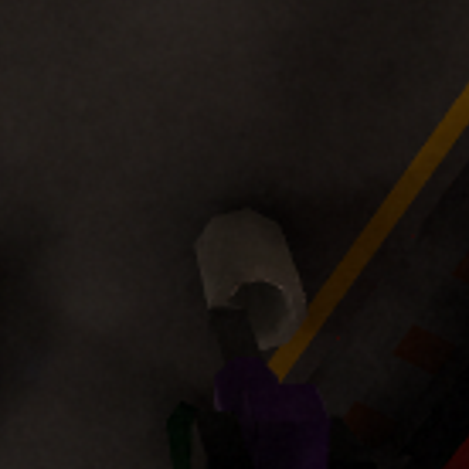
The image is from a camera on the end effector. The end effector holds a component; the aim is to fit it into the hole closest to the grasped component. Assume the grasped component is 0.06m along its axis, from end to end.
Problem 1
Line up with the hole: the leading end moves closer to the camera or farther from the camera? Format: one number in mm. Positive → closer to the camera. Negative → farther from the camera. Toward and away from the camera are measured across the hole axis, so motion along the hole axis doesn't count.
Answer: -12.5

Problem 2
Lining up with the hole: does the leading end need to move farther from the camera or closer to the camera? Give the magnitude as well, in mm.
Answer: farther, 12.5 mm

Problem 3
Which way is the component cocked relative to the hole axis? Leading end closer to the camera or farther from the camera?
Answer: farther

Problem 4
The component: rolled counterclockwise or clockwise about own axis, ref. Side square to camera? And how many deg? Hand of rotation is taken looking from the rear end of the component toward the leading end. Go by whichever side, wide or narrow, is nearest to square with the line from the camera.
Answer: clockwise, 18.1 degrees

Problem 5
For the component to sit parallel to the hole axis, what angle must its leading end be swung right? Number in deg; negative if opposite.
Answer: 2.6

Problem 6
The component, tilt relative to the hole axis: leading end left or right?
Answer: left
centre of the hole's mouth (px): [258, 309]
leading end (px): [223, 318]
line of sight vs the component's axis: 31.1 degrees
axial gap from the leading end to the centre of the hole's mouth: 16.6 mm
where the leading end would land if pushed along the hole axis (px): [212, 272]
